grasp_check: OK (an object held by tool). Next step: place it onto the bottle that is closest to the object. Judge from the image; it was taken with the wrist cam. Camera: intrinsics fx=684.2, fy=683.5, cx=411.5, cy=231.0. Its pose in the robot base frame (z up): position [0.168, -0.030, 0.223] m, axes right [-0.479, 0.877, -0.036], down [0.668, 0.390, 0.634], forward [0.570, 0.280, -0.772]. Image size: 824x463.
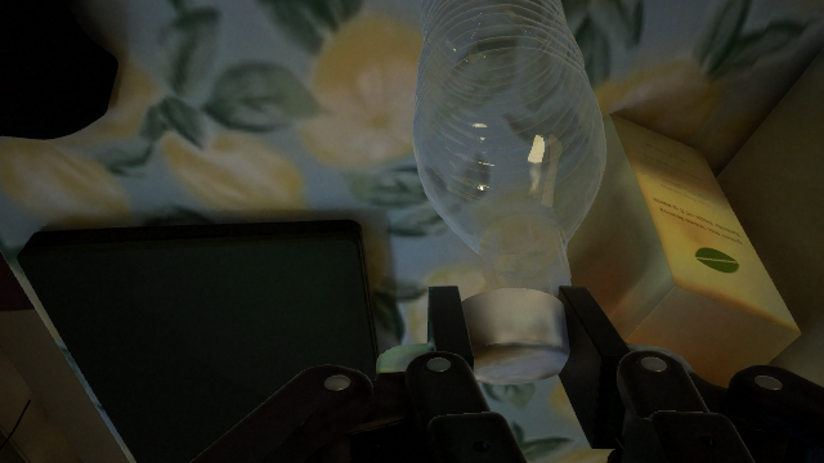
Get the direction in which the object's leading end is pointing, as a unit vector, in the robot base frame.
[-0.26, -0.19, -0.95]
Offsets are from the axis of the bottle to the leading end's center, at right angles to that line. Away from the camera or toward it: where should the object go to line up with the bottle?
Away from it
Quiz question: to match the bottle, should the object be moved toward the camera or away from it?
Away from it
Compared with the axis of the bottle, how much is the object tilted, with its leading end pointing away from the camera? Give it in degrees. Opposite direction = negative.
-19
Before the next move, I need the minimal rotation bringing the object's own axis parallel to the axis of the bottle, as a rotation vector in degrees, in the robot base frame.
[11, -15, 0]
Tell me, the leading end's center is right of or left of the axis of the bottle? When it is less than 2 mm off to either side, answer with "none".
left
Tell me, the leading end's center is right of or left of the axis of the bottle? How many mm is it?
6 mm left
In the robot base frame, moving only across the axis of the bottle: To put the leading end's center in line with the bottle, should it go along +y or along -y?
+y
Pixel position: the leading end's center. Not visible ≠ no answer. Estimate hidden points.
[507, 312]
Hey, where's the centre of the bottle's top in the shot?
[526, 276]
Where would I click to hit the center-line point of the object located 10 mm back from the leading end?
[510, 350]
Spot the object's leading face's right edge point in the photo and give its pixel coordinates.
[565, 307]
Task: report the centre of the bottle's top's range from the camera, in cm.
18.3 cm
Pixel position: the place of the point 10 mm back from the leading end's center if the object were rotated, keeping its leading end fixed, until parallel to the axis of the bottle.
[510, 343]
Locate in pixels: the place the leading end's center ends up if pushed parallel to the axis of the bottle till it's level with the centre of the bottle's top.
[503, 274]
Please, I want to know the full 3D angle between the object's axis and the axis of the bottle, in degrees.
19
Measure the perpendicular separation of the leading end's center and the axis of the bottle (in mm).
6
